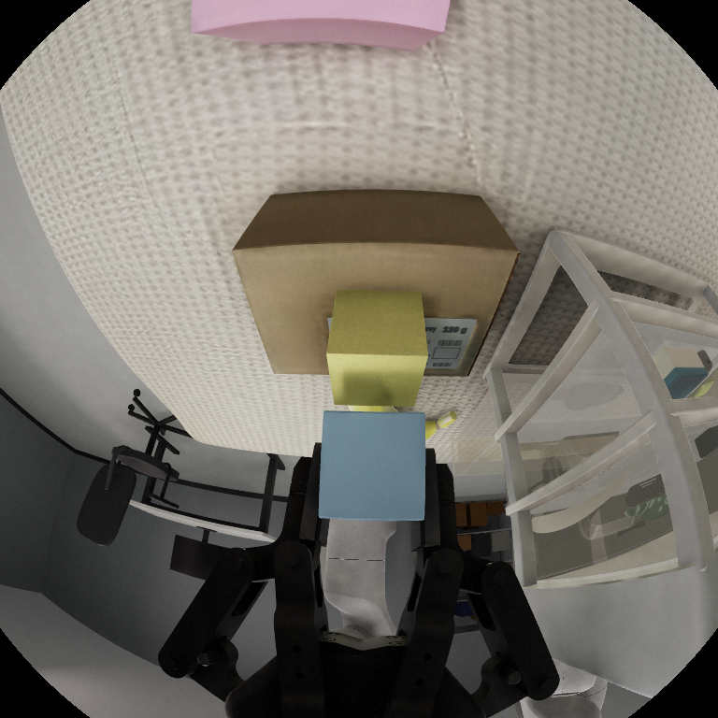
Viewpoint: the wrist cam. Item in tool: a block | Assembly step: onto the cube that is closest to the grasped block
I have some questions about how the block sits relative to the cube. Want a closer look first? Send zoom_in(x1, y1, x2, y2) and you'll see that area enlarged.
zoom_in(230, 290, 480, 540)
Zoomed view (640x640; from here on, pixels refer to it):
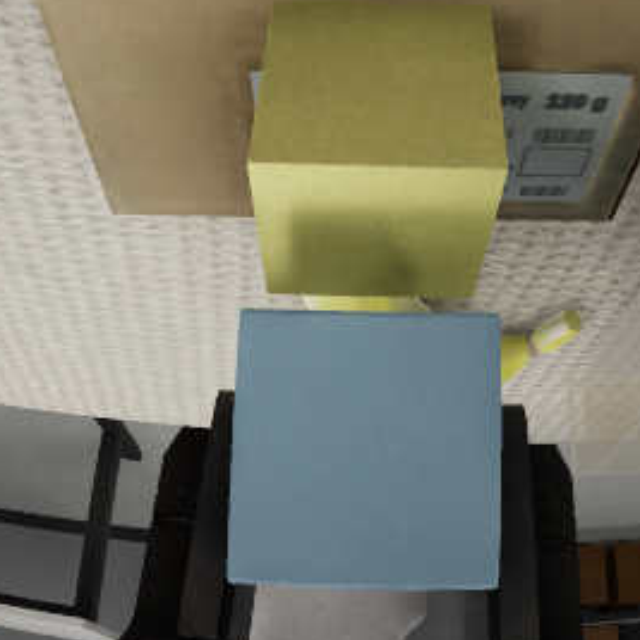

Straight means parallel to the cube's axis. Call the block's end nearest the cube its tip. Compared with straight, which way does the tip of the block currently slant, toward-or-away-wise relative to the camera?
Toward the camera

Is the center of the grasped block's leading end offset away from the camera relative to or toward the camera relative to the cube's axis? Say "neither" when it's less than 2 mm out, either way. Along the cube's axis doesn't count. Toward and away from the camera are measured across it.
away

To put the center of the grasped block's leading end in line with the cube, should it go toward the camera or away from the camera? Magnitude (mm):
toward, 5 mm

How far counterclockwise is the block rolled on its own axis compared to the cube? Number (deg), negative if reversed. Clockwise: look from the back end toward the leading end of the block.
1

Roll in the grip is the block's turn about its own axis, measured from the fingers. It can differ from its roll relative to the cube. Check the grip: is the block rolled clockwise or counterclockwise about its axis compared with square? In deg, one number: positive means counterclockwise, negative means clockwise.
0

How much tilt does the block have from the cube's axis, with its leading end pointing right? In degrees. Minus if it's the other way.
0
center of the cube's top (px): (373, 240)
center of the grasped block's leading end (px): (369, 330)
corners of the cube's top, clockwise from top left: (245, 162), (510, 169), (474, 300), (265, 294)
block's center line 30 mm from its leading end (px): (364, 533)
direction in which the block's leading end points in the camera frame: [0.03, -0.94, 0.34]
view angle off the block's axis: 81°
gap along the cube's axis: 12 mm
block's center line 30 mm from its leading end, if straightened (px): (364, 529)
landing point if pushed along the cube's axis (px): (371, 259)
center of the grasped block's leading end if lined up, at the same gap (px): (372, 313)
